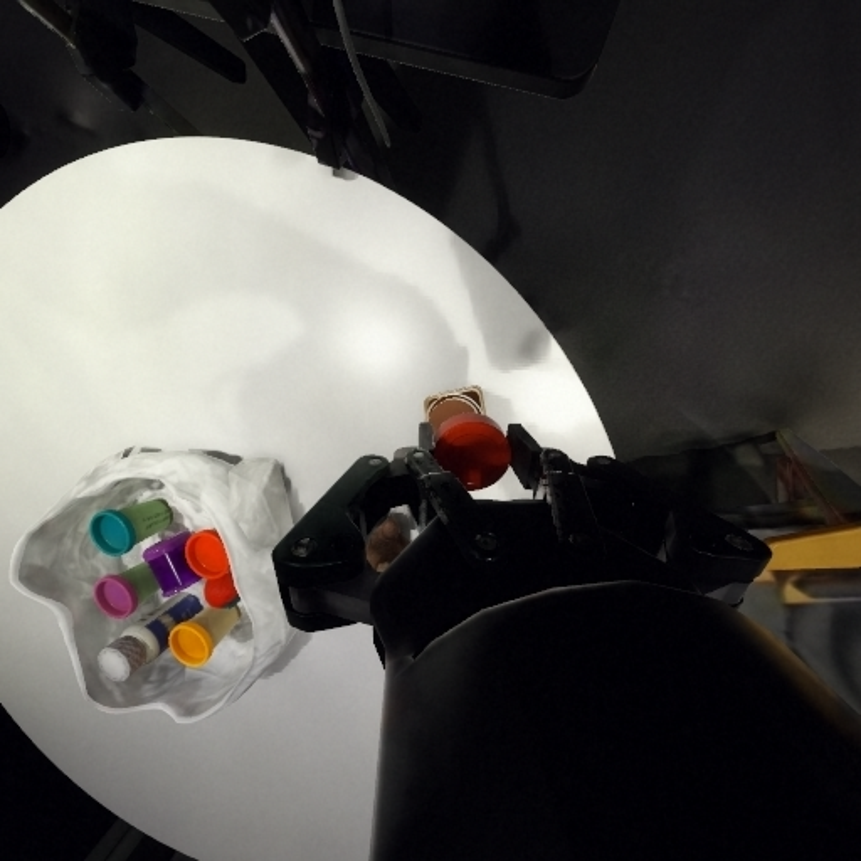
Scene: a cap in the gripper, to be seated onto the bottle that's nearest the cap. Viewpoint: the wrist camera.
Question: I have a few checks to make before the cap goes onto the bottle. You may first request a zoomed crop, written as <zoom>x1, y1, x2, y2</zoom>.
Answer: <zoom>380, 330, 560, 510</zoom>
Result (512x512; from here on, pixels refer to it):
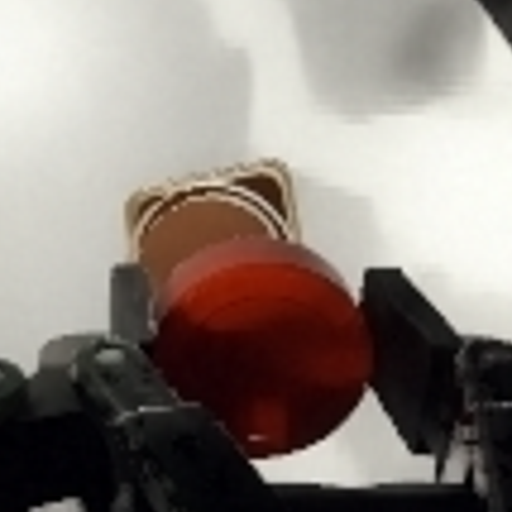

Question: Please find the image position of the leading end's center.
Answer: (252, 334)

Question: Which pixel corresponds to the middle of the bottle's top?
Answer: (209, 271)

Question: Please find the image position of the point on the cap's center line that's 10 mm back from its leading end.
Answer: (259, 357)

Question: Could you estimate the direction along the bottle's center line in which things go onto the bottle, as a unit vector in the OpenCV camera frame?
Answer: [0.15, -0.16, 0.98]

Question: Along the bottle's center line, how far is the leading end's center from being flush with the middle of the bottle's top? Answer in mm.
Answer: Can't tell exactly when looking along the axis: probably 0 to 16 mm. A look from the side would help.

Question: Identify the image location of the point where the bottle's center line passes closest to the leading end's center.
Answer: (205, 279)

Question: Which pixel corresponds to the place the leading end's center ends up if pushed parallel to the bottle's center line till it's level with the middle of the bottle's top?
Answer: (254, 323)

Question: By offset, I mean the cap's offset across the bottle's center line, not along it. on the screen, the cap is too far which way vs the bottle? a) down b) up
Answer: a

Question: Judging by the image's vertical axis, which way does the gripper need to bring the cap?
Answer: Up

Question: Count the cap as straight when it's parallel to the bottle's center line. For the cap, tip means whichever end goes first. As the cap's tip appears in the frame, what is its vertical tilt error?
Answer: Tip tilted up

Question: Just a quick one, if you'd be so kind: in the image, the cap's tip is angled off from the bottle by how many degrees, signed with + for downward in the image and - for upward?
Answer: -15°
